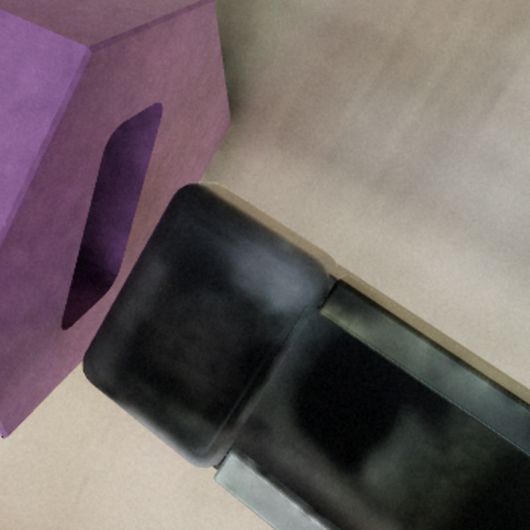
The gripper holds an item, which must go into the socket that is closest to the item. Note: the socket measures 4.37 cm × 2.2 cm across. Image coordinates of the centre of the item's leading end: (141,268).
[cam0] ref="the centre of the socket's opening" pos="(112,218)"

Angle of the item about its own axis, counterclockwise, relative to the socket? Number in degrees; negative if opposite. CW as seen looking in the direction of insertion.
-19.5
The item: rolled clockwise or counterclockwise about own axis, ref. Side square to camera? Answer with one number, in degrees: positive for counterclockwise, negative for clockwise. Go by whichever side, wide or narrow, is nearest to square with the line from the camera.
19.5
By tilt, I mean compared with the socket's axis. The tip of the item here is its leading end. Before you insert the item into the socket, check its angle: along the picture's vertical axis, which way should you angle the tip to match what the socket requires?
Down
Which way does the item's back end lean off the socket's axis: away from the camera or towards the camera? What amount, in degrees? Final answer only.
towards, 1.0°
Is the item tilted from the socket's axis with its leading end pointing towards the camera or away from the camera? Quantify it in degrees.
away, 1.0°
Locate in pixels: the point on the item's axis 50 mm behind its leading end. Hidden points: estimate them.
(393,451)
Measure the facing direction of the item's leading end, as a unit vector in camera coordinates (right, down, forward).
[-0.78, -0.52, 0.35]
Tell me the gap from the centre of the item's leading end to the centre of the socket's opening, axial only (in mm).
9.4 mm
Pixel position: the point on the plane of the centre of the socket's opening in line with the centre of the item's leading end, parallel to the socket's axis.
(96,245)
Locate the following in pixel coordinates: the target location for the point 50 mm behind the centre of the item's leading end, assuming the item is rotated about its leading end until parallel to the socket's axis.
(415,411)
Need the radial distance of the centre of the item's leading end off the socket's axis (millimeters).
5.6 mm
